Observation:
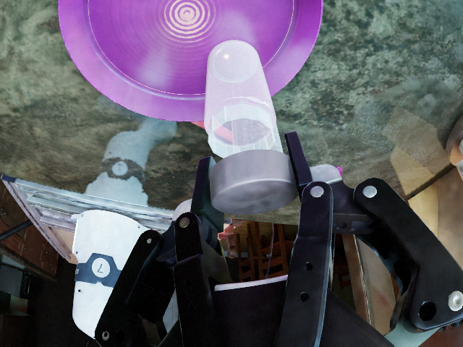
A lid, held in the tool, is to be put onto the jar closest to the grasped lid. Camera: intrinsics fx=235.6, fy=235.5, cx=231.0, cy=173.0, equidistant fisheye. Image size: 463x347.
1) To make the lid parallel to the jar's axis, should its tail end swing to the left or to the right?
Left
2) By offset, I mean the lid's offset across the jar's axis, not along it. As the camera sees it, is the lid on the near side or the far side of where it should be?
the far side
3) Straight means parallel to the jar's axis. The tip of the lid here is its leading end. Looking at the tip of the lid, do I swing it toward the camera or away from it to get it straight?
Away
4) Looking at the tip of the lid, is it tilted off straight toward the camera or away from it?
Toward
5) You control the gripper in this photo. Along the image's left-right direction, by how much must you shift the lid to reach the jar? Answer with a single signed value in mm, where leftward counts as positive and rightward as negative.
+3.3 mm
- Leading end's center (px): [252, 173]
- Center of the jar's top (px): [242, 141]
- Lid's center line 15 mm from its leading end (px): [256, 200]
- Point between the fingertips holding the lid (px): [252, 156]
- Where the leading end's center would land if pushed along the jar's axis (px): [248, 143]
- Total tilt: 7°
